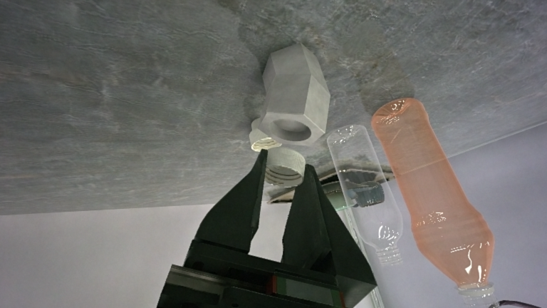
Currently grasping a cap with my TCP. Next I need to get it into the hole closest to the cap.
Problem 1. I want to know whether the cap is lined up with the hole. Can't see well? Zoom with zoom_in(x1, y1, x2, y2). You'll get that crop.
zoom_in(250, 110, 350, 210)
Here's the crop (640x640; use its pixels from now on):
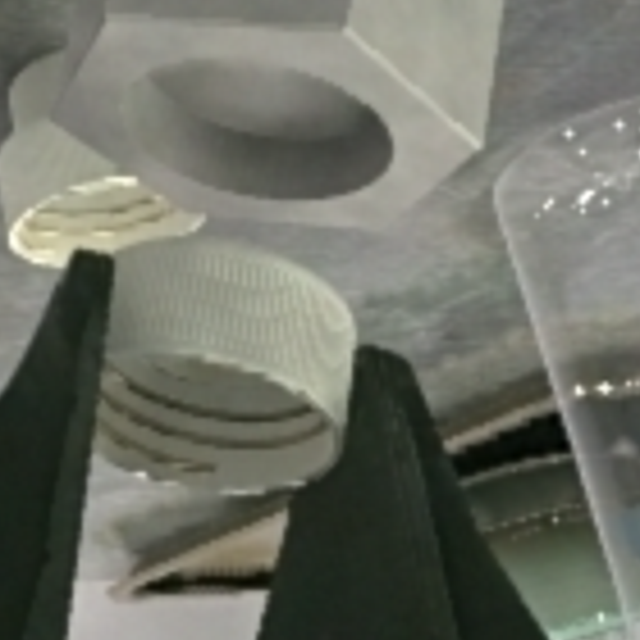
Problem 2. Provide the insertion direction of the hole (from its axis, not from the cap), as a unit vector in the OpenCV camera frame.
[0.20, -0.90, 0.39]
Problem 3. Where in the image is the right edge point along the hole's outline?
(391, 161)
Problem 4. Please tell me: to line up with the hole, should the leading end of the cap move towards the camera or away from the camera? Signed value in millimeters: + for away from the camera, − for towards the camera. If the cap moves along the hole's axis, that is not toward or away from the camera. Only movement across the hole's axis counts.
0.0
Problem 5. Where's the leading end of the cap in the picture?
(217, 310)
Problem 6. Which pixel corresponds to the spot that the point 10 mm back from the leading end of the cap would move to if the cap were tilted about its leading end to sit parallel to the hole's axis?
(199, 397)
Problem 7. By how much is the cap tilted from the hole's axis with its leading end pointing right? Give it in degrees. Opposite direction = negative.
-1
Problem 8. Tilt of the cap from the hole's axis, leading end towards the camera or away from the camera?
away
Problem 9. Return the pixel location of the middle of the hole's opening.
(255, 134)
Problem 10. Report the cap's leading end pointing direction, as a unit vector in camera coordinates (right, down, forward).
[0.18, -0.83, 0.53]
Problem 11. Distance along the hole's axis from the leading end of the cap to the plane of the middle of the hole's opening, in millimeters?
21.6 mm
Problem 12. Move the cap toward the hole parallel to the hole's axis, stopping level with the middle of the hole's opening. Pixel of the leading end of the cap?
(254, 134)
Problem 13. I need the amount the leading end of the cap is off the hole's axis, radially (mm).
0.2 mm
